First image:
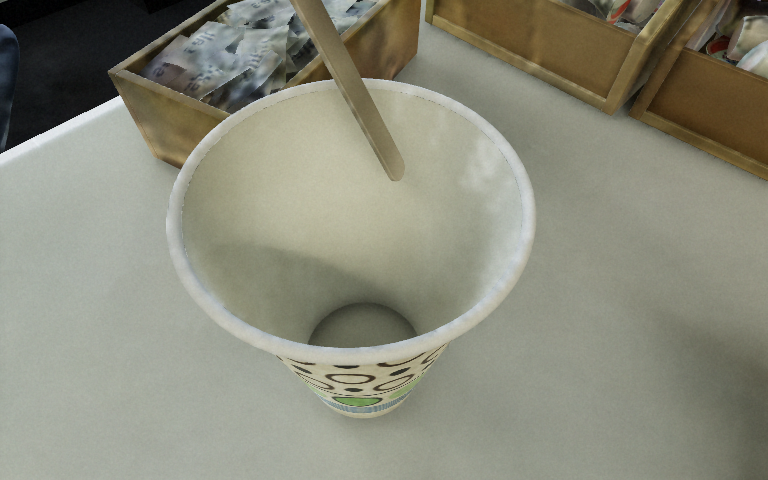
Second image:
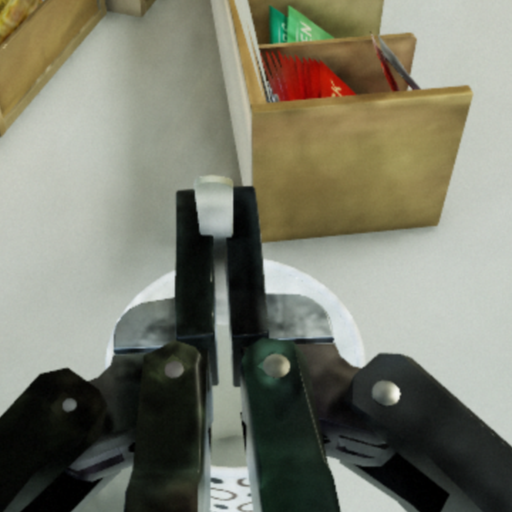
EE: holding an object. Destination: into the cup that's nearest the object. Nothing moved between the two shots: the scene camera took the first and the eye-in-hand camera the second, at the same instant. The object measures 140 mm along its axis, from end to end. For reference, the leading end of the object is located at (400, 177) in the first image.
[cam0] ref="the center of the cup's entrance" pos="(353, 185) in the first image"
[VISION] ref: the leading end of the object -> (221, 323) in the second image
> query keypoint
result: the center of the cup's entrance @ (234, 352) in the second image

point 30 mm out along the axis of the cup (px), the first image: (346, 76)
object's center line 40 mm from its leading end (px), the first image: (313, 14)
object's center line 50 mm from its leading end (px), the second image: (219, 293)
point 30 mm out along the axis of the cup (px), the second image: (232, 297)
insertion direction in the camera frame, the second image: [0.04, 0.65, 0.76]
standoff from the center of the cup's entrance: 3 mm
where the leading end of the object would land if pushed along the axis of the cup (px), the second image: (221, 327)
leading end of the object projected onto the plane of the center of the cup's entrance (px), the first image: (400, 185)

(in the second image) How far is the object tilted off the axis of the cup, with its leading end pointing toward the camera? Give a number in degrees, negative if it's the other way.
-27

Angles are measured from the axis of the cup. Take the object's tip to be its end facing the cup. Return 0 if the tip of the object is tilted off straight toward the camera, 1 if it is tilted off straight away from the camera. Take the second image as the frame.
1

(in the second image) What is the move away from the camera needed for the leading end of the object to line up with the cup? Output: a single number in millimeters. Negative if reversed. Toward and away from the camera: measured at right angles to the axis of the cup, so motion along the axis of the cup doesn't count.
-10

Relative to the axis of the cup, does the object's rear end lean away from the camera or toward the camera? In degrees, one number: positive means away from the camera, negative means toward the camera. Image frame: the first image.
9

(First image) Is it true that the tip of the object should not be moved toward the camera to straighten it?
Yes
